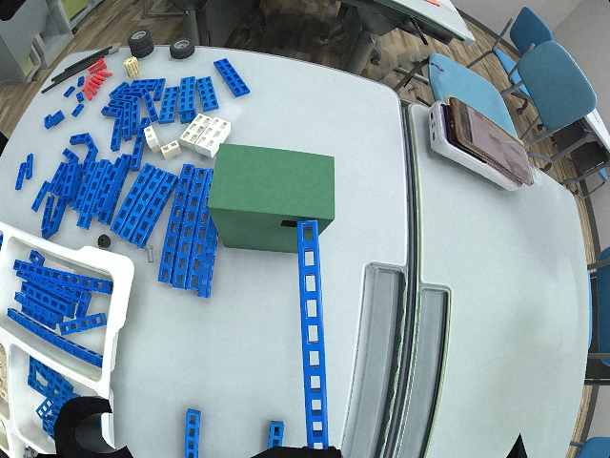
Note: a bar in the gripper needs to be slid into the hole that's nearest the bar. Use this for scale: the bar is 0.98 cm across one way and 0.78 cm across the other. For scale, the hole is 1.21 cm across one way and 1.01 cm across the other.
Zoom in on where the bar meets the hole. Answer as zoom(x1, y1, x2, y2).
zoom(260, 180, 370, 290)
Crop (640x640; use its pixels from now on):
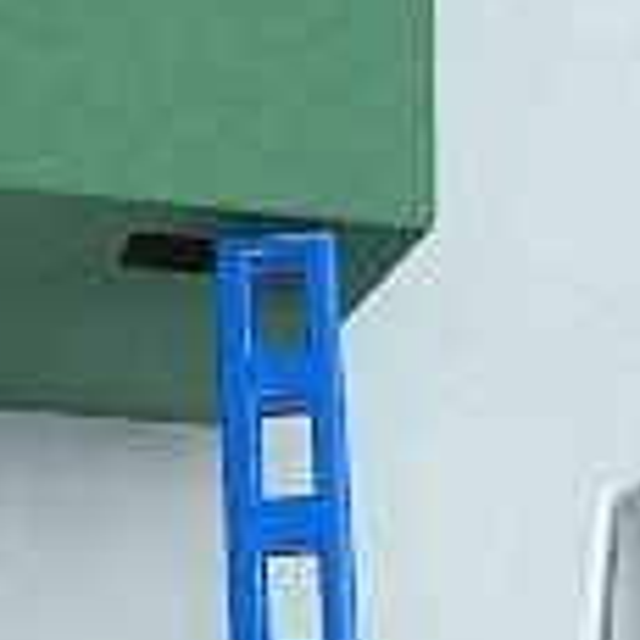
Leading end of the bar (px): (276, 249)
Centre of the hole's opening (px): (193, 256)
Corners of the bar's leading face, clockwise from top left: (213, 237), (334, 229), (336, 259), (222, 267)
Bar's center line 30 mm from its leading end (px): (294, 611)
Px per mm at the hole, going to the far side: 3.6
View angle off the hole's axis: 72°
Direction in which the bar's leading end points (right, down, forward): [-0.05, -0.95, 0.30]
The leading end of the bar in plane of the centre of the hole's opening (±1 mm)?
Yes
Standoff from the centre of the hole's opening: 0.1 cm
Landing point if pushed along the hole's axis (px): (276, 238)
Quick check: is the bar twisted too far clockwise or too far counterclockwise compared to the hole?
counterclockwise
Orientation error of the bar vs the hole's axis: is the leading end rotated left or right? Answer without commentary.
Left
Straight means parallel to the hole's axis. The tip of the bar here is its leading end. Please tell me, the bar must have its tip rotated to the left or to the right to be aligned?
To the right.
